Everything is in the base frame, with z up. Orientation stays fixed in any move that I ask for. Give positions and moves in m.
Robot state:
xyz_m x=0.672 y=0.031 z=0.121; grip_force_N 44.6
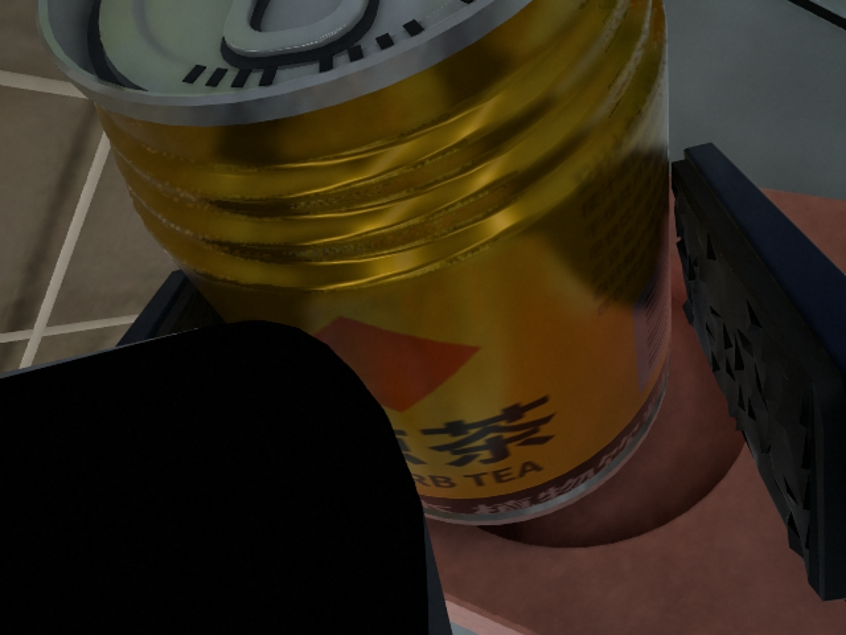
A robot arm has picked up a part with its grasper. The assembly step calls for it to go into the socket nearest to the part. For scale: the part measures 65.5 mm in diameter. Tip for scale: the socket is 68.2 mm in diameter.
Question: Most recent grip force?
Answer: 44.6 N

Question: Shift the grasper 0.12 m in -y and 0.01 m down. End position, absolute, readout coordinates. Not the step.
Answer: x=0.672 y=-0.089 z=0.111
